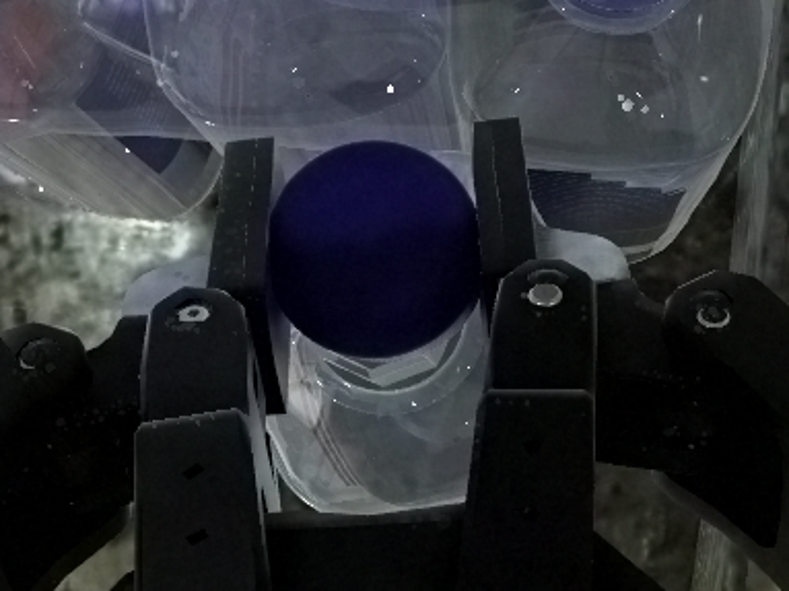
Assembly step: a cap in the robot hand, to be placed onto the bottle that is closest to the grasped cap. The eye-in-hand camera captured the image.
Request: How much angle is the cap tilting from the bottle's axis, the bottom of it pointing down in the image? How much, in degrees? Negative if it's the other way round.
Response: -3
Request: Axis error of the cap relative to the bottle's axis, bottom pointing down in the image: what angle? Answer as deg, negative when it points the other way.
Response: -3
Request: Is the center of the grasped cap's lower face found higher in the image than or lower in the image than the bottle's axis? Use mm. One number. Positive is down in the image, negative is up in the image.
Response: -4.9
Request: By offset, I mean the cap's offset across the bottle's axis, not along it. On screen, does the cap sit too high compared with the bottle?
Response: Yes
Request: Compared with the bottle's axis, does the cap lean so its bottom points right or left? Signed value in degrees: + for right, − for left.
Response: 0
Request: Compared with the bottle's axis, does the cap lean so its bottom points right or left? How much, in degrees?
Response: 0°
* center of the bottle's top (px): (374, 298)
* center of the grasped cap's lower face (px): (385, 261)
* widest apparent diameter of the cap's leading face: 202 px
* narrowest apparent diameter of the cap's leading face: 198 px
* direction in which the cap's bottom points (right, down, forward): [0.03, 0.15, 0.99]
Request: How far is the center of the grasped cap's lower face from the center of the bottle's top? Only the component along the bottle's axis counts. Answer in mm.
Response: Hard to tell from nearly end-on: probably 0 to 11 mm. A look from the side would help.
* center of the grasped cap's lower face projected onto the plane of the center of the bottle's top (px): (387, 265)
